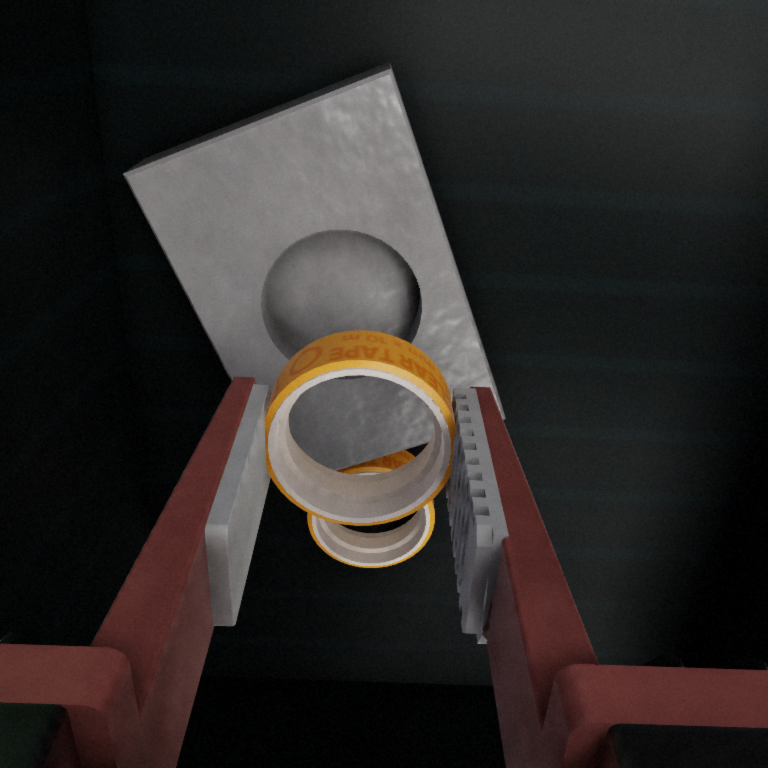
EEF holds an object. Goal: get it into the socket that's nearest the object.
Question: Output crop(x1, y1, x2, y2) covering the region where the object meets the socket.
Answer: crop(140, 170, 550, 580)
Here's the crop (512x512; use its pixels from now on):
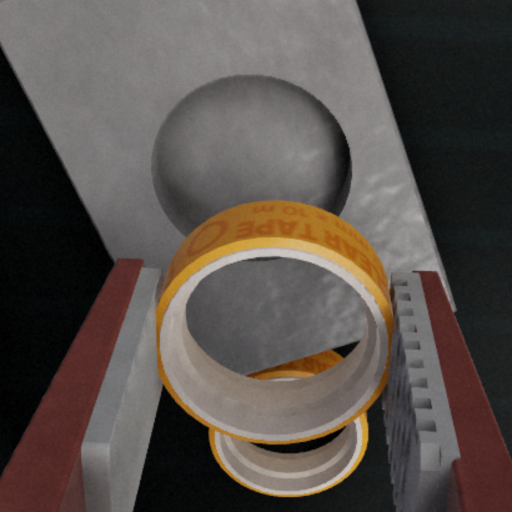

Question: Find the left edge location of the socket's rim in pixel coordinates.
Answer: (151, 164)

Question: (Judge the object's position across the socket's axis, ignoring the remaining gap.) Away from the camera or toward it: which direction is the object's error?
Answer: Away from the camera.

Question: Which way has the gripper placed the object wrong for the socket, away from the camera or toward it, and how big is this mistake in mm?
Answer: Away from the camera, 8 mm.

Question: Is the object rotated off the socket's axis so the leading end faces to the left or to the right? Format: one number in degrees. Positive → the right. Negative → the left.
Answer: 0.4

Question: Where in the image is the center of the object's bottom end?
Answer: (276, 301)

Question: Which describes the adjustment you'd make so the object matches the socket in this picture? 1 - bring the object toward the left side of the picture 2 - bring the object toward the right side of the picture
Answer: 1

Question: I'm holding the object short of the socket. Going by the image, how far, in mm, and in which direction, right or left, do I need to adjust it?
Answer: 6 mm, left

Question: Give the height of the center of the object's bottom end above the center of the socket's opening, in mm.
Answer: 31 mm

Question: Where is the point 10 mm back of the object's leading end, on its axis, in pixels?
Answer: (274, 336)

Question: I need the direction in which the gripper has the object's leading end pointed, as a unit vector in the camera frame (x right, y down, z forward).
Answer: [0.00, -0.47, 0.88]

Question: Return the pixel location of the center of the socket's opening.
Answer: (251, 172)
